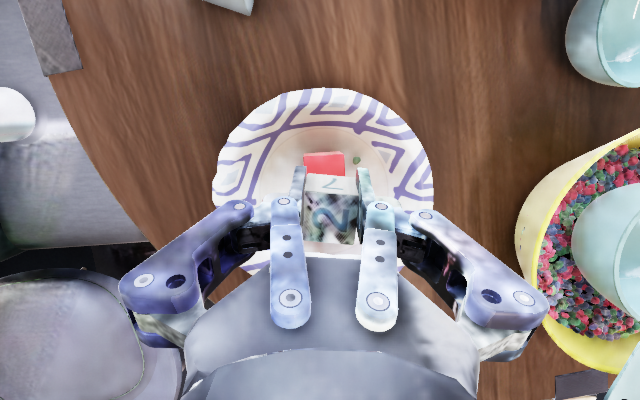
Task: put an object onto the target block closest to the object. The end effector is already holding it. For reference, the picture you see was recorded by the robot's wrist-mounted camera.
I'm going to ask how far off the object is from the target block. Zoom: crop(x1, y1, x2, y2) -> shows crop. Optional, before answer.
crop(240, 110, 430, 300)
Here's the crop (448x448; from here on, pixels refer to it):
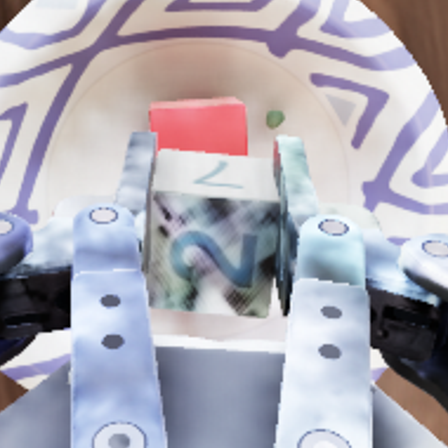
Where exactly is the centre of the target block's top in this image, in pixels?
(203, 207)
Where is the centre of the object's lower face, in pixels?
(211, 206)
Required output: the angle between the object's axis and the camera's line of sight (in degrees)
23
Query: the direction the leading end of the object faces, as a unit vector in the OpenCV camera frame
[0.03, -0.39, 0.92]
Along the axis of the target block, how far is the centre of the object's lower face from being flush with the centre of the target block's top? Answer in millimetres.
Hard to tell when looking along the axis: about 20 to 43 mm. A side view would help.
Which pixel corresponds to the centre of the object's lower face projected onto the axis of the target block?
(209, 225)
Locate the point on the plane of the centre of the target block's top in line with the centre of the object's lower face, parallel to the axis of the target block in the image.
(205, 190)
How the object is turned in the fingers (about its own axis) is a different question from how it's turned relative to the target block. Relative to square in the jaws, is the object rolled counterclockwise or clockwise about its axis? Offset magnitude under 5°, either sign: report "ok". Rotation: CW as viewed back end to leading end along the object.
ok
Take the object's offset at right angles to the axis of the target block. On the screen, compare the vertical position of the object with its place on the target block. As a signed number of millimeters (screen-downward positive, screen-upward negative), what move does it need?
+5.0 mm
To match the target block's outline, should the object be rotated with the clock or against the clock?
against
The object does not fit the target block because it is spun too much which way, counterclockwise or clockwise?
clockwise
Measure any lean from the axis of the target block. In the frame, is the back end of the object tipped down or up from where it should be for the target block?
down
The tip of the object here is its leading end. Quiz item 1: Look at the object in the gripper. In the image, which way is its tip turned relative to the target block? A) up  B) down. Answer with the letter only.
A
